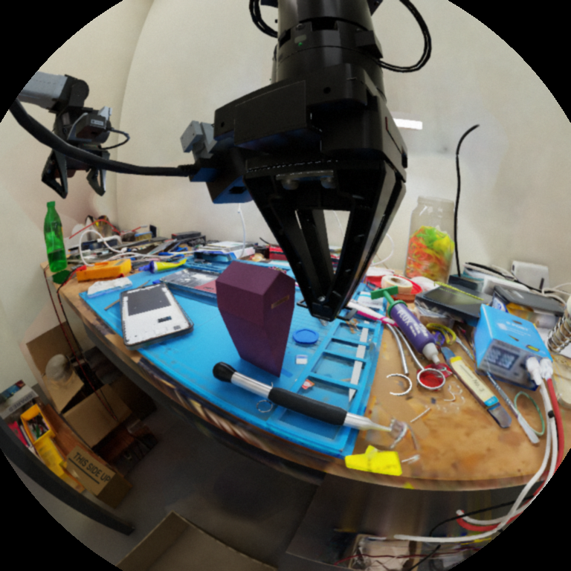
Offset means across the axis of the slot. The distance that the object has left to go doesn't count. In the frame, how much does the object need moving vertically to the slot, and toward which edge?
4.5 mm, toward the bottom edge
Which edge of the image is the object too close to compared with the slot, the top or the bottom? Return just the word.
top
